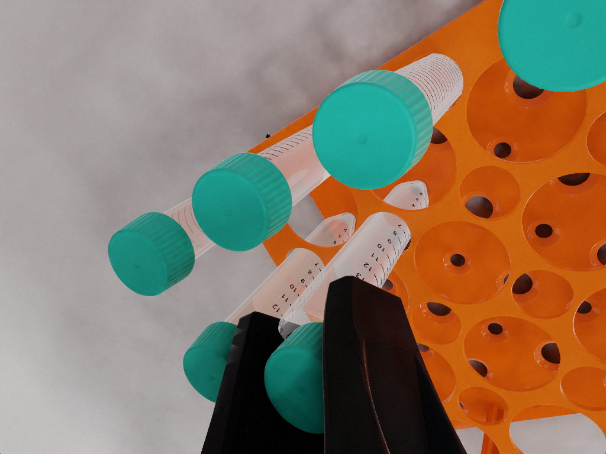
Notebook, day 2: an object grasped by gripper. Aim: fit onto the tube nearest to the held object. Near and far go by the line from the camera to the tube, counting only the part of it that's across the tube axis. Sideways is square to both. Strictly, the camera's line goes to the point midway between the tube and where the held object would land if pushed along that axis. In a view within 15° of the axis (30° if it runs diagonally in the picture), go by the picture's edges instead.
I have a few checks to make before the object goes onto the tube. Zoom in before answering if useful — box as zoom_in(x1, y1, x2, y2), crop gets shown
zoom_in(210, 254, 410, 454)
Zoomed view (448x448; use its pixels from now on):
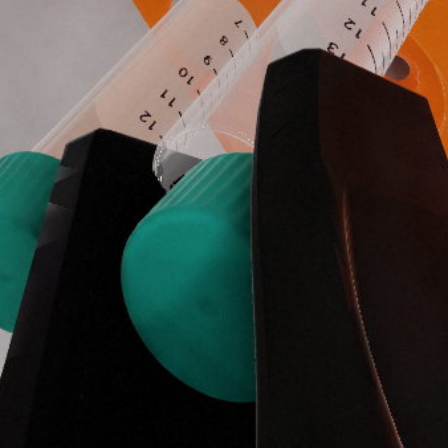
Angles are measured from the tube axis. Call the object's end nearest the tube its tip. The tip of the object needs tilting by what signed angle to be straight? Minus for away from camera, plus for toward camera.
+5°
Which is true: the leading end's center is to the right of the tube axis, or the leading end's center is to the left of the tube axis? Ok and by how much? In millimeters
right, 7 mm
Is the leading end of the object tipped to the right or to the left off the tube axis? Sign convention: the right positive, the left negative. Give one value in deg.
+8
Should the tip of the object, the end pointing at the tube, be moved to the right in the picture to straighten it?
No
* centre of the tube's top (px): (222, 190)
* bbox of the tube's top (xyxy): [152, 123, 296, 255]
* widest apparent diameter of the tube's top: 159 px
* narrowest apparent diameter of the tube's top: 114 px
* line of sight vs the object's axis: 41°
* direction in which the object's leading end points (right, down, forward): [0.50, -0.24, 0.83]
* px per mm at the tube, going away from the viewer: 7.0
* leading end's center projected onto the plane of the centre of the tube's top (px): (276, 226)
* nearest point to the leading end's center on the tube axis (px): (206, 212)
